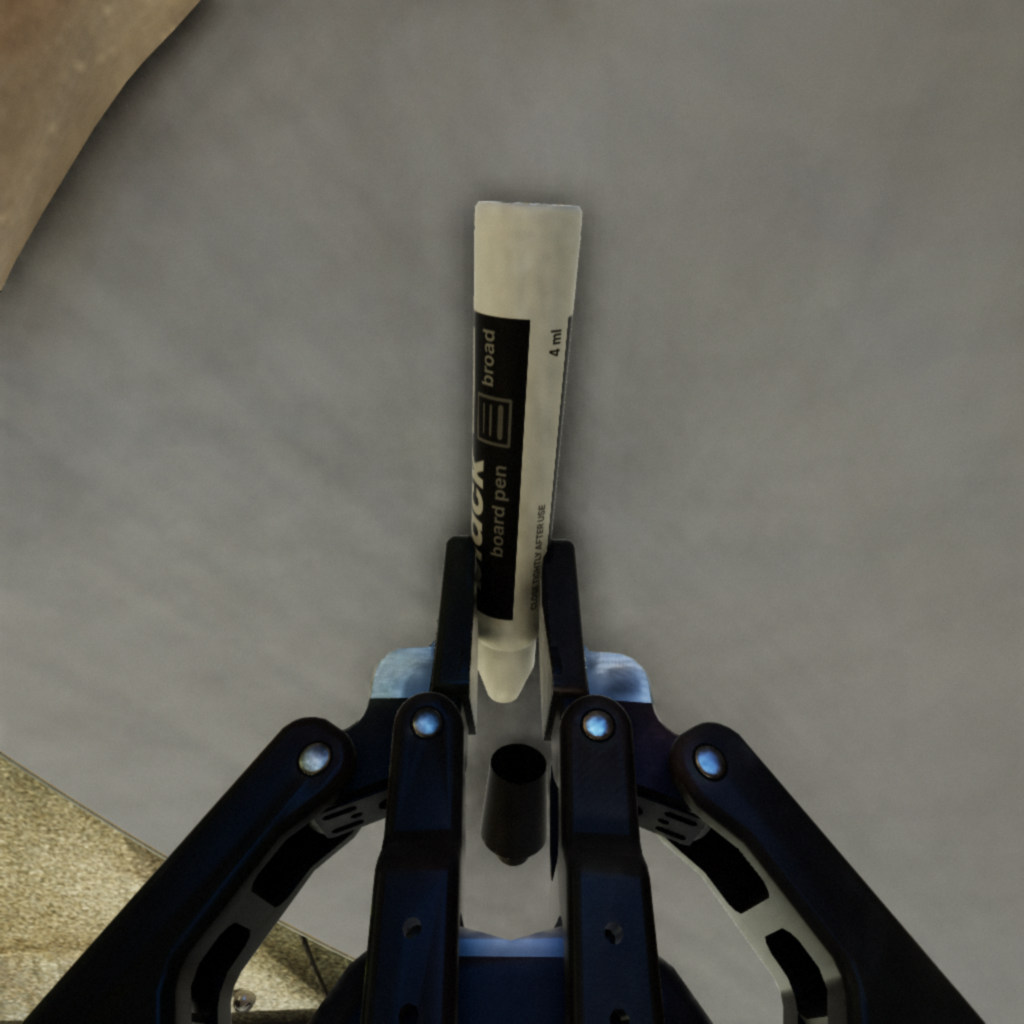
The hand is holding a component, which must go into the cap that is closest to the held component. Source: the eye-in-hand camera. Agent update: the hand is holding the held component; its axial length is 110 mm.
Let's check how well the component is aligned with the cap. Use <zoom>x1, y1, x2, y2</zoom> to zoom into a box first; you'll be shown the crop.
<zoom>290, 490, 680, 880</zoom>
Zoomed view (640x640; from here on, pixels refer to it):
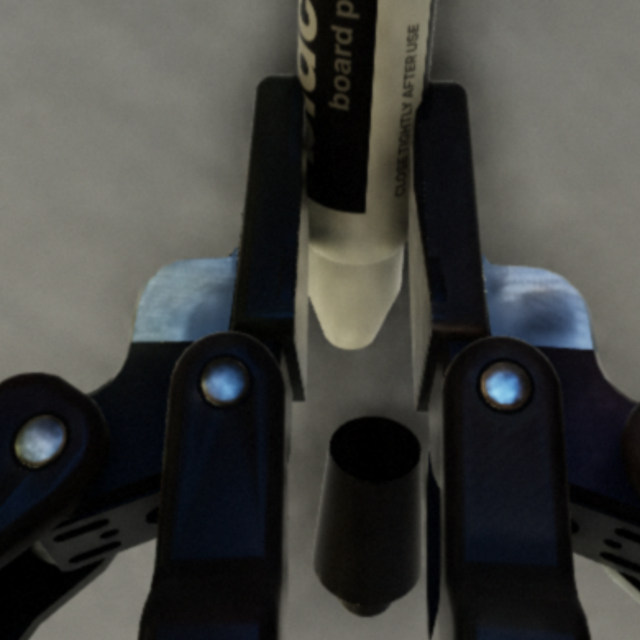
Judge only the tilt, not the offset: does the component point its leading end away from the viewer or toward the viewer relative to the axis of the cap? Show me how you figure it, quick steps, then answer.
Leading end at [350, 330]
50 mm back along its center line: [365, 40]
If it were straight, that would be at [366, 22]
The difference has a component of 15.6 px toward the viewer
At about 2.53 px/mm, that's 15.6 / 2.53 = 6.2 mm
Its tail end leans asin(6.2 / 50) = 7° that way, so its leading end points away from the viewer
Answer: Away
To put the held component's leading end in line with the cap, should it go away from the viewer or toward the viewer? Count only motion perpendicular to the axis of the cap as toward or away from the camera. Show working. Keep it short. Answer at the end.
Leading end at [350, 330], cap at [375, 449]
Gap along the axis ≈ 21.2 mm
Pushed straight in, it lands at [343, 441]
Its miss has a component of 5.8 px away from the viewer
Scale that way ≈ 4.5 px/mm
Offset = 5.8 / 4.5 = 1.3 mm
Answer: Toward
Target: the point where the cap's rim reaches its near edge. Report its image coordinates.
[373, 484]
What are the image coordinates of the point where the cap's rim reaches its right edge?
[420, 452]
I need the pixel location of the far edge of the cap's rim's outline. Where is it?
[376, 418]
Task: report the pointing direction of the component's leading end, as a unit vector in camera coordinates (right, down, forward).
[-0.05, 0.89, 0.46]
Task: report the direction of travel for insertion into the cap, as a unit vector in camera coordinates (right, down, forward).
[-0.05, 0.94, 0.34]
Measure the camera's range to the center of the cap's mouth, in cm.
17.5 cm
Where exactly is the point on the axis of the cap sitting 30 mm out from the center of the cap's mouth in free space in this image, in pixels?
[385, 288]
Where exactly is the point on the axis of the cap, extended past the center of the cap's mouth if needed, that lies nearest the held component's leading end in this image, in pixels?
[382, 337]
